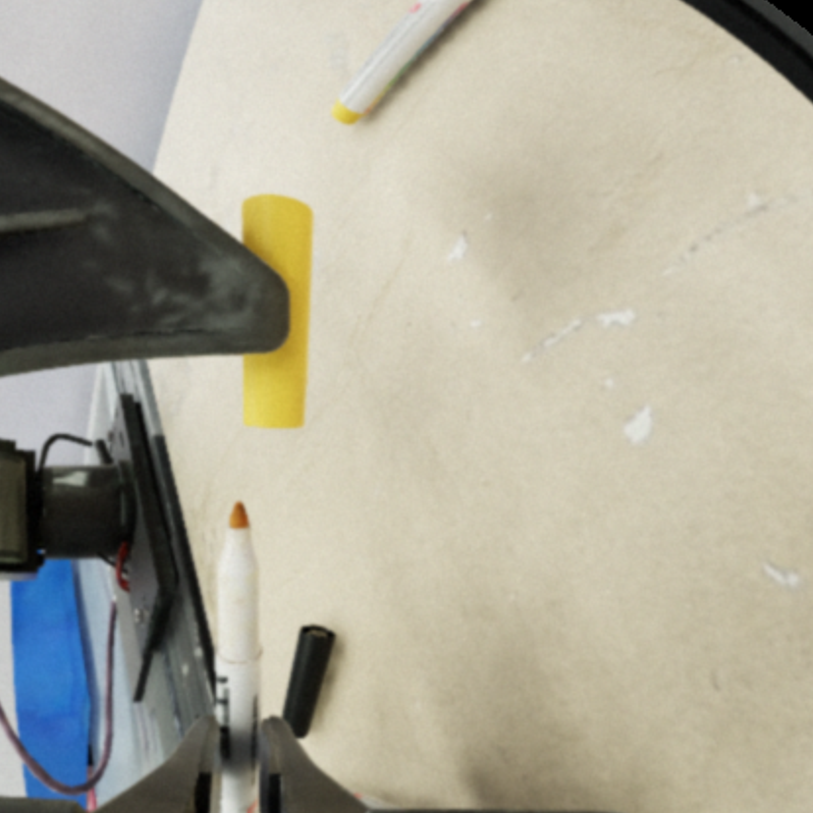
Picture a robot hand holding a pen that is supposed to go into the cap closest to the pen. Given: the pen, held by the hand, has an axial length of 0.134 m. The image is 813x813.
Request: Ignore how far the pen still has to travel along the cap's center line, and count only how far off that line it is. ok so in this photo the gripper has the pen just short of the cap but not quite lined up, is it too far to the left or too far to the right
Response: too far to the left
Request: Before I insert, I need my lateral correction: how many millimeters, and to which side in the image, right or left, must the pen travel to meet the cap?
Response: 6.0 mm, right
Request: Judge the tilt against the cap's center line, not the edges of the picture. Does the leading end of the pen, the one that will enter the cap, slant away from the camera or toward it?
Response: toward
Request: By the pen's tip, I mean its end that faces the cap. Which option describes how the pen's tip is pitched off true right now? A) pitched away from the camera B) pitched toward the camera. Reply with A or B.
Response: B
